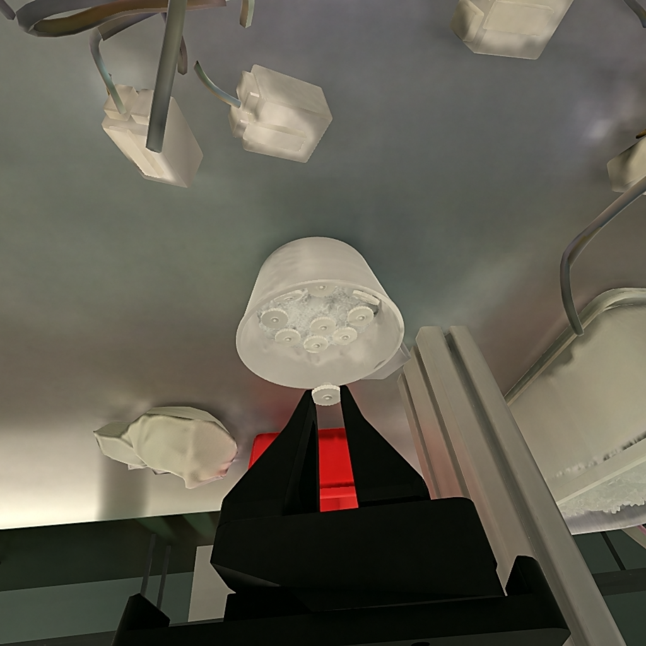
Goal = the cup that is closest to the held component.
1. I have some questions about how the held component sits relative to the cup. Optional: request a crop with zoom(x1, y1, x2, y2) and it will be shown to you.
zoom(150, 190, 440, 480)
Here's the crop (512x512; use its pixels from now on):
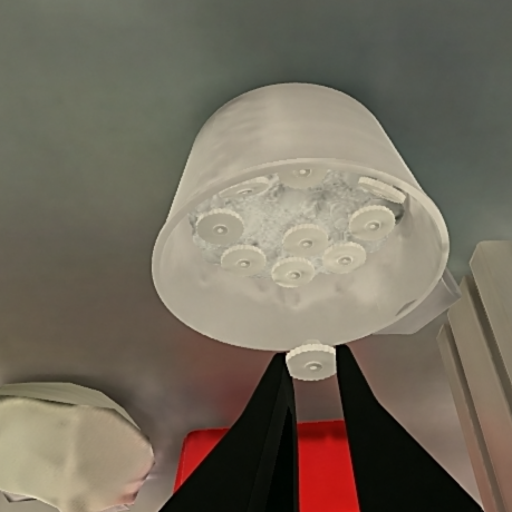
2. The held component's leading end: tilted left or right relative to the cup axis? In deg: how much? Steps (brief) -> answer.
Leading end at [311, 344]
10 mm back along its center line: [314, 375]
If it were straight, that would be at [315, 375]
The difference has a component of 1.2 px left
At about 3.69 px/mm, that's 1.2 / 3.69 = 0.3 mm
Its tail end leans asin(0.3 / 10) = 2° that way, so its leading end points right
So: Right, 2 degrees
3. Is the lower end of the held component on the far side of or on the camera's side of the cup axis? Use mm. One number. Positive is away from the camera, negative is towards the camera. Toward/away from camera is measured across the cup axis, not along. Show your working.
Leading end at [311, 344], cup at [303, 273]
Gap along the axis ≈ 28.3 mm
Pushed straight in, it lands at [302, 266]
Its miss has a component of 7.1 px towards the camera
Scale that way ≈ 1.97 px/mm
Offset = 7.1 / 1.97 = 3.6 mm
So: -3.6
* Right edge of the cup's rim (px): [441, 257]
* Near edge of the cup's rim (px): [290, 170]
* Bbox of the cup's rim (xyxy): [162, 170, 440, 347]
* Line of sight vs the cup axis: 52 degrees
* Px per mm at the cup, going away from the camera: 1.9
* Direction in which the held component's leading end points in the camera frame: [-0.06, -0.73, 0.68]
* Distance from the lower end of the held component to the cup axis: 3.6 mm
